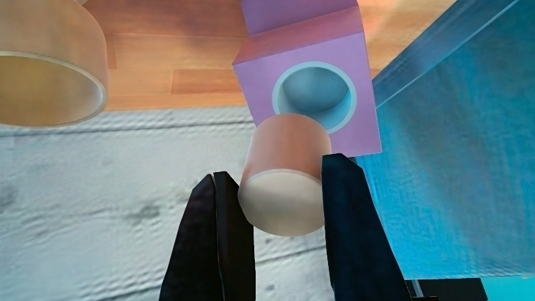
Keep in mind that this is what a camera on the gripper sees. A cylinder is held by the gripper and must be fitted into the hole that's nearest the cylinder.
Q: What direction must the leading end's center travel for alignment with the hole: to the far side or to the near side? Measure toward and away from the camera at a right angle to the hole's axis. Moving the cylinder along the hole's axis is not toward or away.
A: near side

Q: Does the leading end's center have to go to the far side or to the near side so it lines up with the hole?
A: near side

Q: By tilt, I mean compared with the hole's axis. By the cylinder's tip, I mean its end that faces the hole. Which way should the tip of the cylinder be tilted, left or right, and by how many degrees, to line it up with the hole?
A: Right, 3 degrees

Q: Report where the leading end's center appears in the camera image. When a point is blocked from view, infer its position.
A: [290, 147]

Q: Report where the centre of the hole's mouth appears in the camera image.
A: [313, 101]

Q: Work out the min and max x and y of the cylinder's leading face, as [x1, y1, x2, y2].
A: [251, 113, 330, 177]

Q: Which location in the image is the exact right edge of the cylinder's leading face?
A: [330, 151]

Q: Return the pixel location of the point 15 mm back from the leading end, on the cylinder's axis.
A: [287, 175]

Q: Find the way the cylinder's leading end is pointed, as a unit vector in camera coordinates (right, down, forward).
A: [0.11, -0.61, 0.79]

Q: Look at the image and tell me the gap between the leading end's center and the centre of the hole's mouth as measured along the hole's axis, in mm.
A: 24

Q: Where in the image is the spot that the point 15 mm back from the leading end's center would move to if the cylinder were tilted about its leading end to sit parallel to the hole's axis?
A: [285, 174]

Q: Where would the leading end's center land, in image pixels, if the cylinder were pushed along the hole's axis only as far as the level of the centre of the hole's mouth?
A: [296, 113]
